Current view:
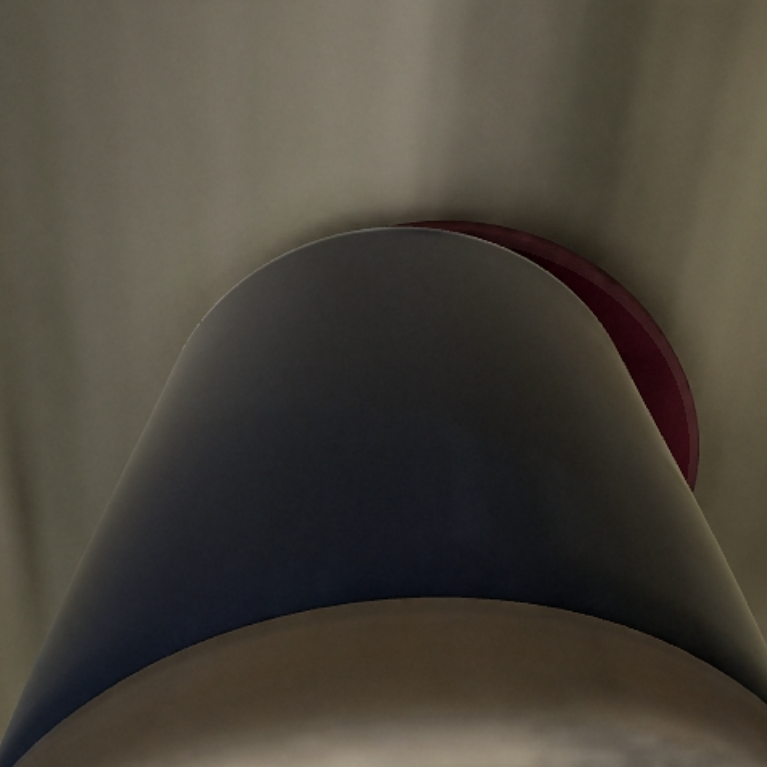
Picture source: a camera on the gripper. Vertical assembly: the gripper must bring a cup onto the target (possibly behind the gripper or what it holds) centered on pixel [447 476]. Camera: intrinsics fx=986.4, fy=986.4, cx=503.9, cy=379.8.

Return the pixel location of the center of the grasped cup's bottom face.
[403, 459]
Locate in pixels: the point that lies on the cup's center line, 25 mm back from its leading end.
[405, 544]
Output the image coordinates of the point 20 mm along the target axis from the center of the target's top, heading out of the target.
[451, 541]
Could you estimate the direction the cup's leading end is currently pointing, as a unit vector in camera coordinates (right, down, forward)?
[-0.10, -0.43, 0.90]
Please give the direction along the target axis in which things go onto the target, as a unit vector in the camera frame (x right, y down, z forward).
[-0.08, -0.44, 0.89]
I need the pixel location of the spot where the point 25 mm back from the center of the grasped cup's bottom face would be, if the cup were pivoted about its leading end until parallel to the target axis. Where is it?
[401, 547]
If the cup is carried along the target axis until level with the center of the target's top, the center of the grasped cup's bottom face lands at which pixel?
[404, 432]
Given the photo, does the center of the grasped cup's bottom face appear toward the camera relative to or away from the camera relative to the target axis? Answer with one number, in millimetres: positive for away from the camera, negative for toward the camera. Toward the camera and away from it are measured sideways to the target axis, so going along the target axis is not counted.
-9.4
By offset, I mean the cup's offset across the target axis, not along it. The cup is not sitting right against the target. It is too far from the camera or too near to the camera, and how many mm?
Too near to the camera, by 9.4 mm.
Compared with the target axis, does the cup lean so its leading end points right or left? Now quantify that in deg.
1° left
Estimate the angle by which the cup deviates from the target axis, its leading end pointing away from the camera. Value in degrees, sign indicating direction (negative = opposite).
1
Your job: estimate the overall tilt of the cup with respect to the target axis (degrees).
1
